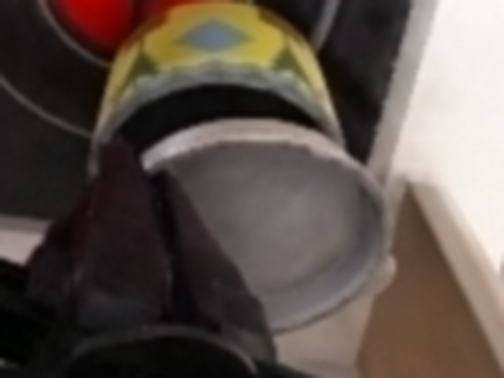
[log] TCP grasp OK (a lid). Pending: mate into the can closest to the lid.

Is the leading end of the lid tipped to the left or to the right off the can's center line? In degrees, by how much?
Left, 1°
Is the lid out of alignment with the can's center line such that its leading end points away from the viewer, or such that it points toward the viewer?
Toward
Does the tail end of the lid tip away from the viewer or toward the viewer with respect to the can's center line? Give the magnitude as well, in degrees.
Away, 13°
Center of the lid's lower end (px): (240, 216)
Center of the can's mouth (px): (219, 198)
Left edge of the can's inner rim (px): (92, 206)
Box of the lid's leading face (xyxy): [111, 117, 368, 297]
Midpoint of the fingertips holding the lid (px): (120, 197)
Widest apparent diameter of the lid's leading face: 259 px
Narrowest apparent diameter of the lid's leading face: 178 px
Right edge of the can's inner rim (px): (346, 191)
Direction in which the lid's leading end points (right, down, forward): [-0.05, -0.59, 0.80]
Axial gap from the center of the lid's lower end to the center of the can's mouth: 7 mm
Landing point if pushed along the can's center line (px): (239, 199)
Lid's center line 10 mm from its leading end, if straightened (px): (243, 242)
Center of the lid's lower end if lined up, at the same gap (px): (220, 215)
